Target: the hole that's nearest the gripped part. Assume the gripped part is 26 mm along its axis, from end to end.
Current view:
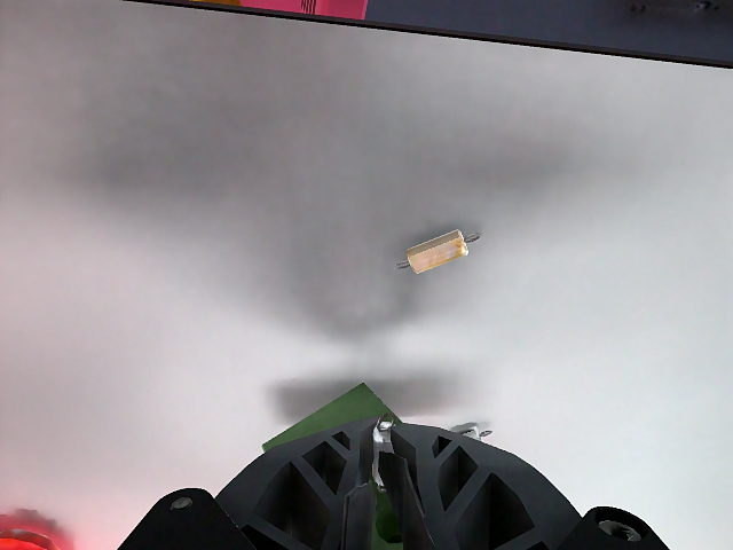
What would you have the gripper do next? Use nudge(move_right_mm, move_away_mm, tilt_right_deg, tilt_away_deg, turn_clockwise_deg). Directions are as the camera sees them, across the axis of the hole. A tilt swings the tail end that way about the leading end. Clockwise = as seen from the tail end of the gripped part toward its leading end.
nudge(0.4, -7.7, -8, -11, 0)
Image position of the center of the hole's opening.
[393, 524]
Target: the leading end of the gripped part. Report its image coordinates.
[386, 491]
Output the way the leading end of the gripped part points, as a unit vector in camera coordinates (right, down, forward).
[0.02, 0.93, 0.36]
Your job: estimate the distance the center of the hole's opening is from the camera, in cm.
13.0 cm
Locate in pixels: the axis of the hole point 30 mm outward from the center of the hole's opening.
[381, 455]
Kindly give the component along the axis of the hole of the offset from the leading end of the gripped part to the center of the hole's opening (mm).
2.3 mm
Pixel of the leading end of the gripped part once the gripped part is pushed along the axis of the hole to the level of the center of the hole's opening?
[387, 496]
